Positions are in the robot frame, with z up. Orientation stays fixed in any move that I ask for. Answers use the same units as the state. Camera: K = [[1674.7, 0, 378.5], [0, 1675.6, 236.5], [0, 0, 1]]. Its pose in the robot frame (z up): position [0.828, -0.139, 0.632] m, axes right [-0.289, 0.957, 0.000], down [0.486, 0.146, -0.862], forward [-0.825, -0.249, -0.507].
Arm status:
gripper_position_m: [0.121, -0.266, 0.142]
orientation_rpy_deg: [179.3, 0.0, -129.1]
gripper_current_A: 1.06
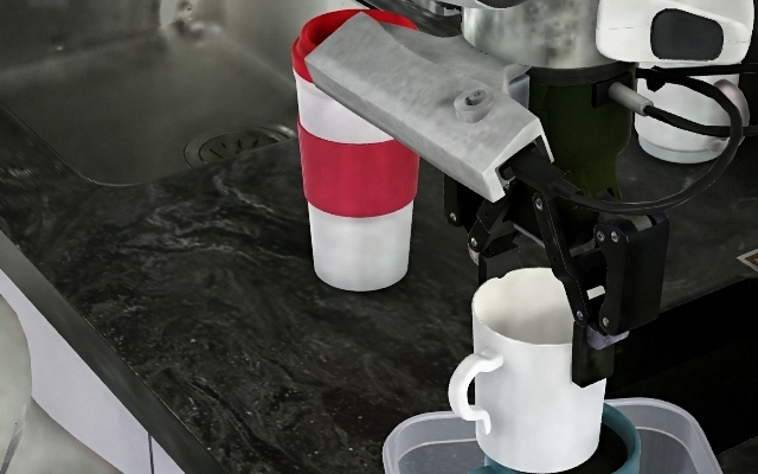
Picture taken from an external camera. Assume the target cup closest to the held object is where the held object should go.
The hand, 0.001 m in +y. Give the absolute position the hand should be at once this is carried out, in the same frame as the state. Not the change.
[0.121, -0.265, 0.142]

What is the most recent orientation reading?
[179.3, 0.0, -129.1]

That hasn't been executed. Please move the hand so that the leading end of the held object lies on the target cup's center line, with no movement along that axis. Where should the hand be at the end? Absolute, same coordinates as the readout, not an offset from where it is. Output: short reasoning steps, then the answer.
Now at [0.121, -0.266, 0.142]
Move by [-0.004, 0.013, 0.000]
x: 0.121 - 0.004 = 0.117
y: -0.266 + 0.013 = -0.253
z: 0.142 + 0.000 = 0.142
Final answer: [0.117, -0.253, 0.142]
